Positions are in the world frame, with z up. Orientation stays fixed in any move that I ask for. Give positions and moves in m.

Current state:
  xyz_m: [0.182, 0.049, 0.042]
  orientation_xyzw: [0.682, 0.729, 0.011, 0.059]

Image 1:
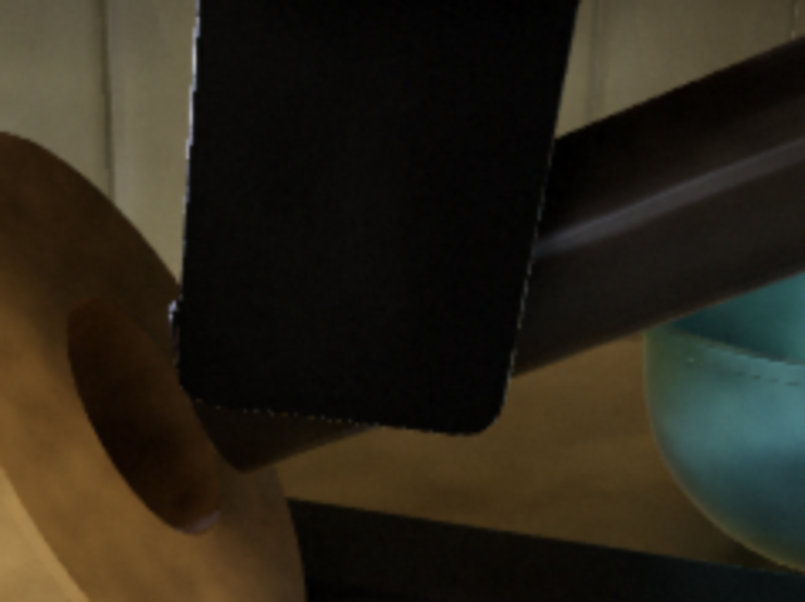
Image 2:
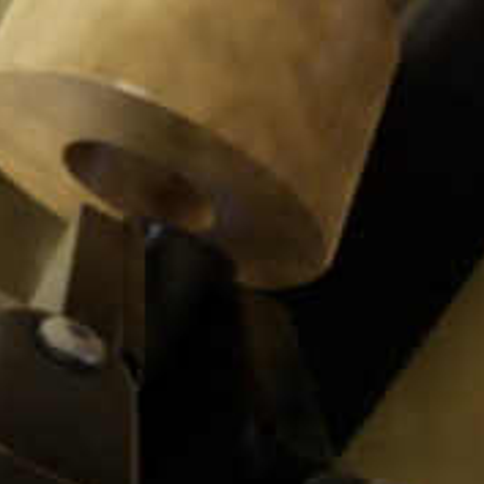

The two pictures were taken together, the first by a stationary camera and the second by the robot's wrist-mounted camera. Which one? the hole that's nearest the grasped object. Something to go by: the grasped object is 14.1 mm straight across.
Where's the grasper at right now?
[0.182, 0.049, 0.042]
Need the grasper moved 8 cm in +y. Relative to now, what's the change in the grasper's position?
[0.000, 0.080, 0.000]
